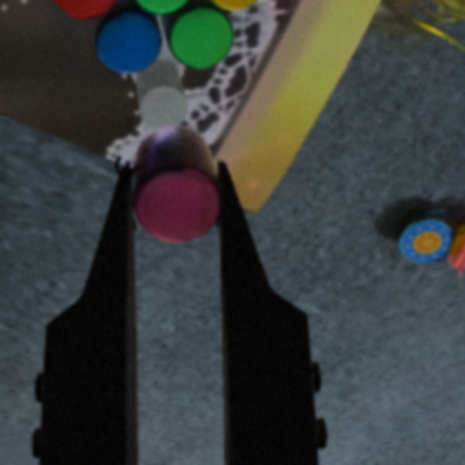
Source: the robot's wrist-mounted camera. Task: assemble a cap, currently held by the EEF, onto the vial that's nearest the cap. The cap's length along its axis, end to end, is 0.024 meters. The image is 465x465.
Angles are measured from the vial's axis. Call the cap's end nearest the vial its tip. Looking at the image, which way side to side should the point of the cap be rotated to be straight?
Left
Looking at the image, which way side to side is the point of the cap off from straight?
Right
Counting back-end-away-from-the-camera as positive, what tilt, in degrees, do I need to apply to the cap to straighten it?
6.3 degrees
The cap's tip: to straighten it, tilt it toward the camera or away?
Toward, by 6.3°.
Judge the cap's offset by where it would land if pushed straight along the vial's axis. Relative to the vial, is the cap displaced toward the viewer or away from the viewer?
Away from the viewer
